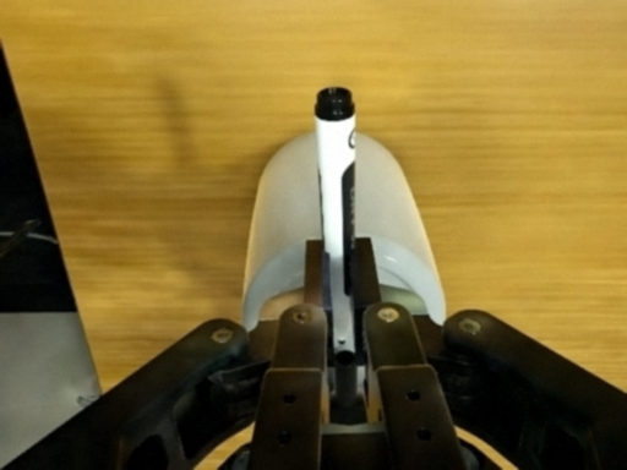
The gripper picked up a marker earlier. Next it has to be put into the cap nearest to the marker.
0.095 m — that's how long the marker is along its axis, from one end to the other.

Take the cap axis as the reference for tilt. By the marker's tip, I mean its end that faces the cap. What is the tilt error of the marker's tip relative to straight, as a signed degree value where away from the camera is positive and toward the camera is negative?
+9°
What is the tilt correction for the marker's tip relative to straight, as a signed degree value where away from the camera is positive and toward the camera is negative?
-9°
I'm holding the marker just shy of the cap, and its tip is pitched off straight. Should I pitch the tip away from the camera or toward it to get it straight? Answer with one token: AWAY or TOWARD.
TOWARD
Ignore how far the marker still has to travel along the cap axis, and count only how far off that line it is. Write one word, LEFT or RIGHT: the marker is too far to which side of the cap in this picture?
LEFT
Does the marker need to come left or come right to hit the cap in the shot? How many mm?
Right, 1.0 mm
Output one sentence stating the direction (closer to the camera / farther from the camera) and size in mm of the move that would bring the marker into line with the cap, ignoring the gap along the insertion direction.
Move it 8.1 mm farther from the camera.
